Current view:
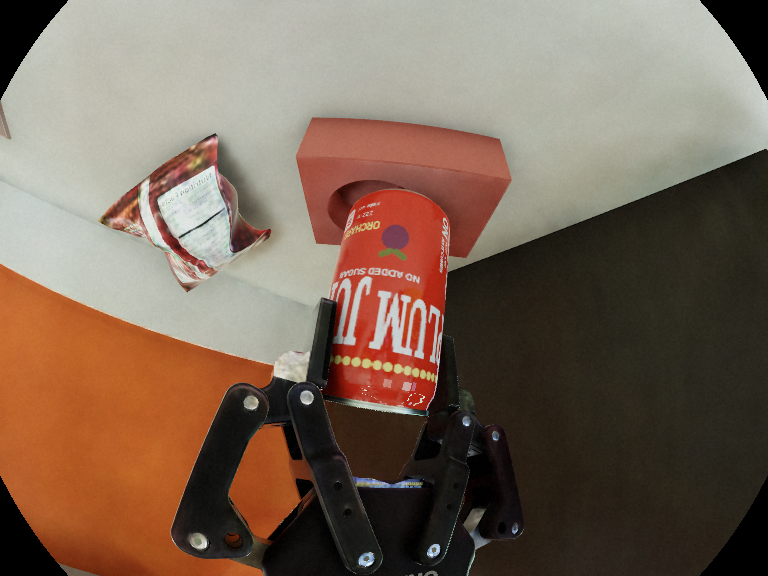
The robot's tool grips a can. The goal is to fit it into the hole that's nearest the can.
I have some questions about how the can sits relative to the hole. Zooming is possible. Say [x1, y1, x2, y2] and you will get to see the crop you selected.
[220, 80, 650, 510]
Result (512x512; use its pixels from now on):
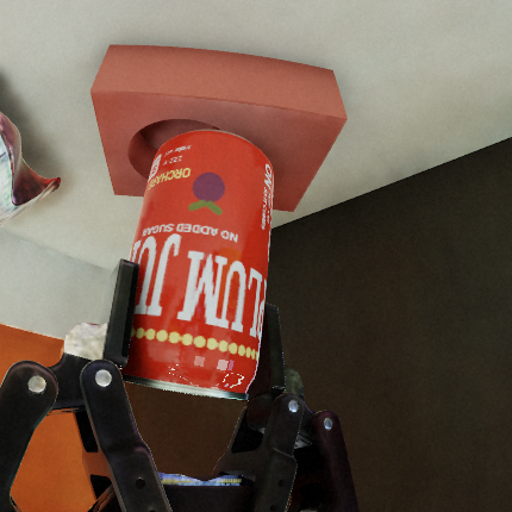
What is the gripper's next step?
Swing the can's tail end 5° right, pivoting on its leading end. Move the can 15.3 mm left and 8.5 mm away from the camera. Then push it straight in.
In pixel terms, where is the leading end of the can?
(214, 162)
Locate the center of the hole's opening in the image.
(184, 159)
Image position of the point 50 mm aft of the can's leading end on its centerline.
(199, 258)
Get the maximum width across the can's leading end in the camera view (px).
102 px
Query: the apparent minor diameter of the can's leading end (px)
61 px
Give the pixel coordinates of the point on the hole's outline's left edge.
(127, 155)
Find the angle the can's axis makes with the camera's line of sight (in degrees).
53°
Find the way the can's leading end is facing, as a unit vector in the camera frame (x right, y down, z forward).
[0.15, -0.91, 0.39]
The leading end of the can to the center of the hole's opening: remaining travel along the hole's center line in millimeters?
7.1 mm
